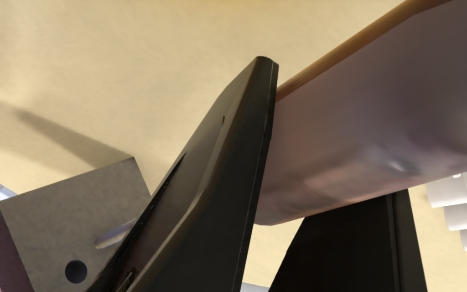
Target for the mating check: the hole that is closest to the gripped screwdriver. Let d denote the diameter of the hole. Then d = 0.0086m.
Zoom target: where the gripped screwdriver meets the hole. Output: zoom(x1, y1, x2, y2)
zoom(20, 172, 140, 292)
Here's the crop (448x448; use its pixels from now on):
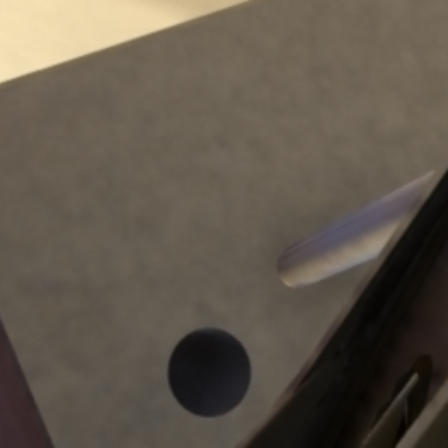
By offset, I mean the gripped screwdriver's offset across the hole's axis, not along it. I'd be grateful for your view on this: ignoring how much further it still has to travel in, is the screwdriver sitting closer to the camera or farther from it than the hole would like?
farther
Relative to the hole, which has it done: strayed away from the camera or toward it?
away
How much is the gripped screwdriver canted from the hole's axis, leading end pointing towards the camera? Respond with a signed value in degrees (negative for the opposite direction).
-13
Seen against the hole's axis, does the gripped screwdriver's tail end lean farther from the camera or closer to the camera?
closer
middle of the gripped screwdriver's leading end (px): (297, 266)
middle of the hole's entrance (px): (210, 372)
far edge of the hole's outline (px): (248, 356)
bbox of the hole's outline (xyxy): [167, 327, 251, 417]
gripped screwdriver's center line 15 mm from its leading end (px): (343, 244)
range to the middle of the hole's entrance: 20.3 cm
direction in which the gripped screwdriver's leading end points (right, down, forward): [-0.48, 0.28, 0.83]
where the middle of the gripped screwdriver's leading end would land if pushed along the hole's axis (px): (226, 296)
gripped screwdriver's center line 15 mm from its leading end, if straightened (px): (378, 231)
